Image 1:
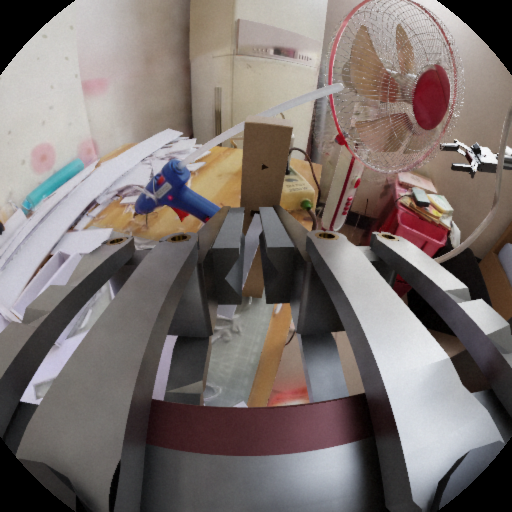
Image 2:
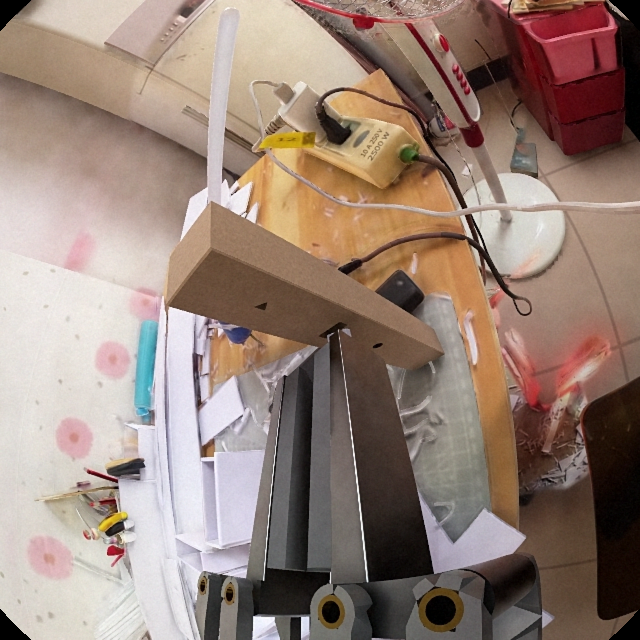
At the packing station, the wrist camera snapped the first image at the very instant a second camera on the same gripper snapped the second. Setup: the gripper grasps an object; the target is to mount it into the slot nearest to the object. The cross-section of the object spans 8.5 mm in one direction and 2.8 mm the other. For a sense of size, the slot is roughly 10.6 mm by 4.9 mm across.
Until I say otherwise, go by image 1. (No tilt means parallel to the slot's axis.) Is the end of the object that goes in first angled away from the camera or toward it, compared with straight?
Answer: toward

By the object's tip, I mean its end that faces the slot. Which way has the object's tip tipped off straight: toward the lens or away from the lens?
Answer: Toward the lens, by 10°.

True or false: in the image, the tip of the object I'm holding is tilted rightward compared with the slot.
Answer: True

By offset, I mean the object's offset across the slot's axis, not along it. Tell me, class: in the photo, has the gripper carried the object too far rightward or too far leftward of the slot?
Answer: It has carried it too far rightward.

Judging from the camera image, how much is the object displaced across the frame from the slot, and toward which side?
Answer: 2 mm toward the right

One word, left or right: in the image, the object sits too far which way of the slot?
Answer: right
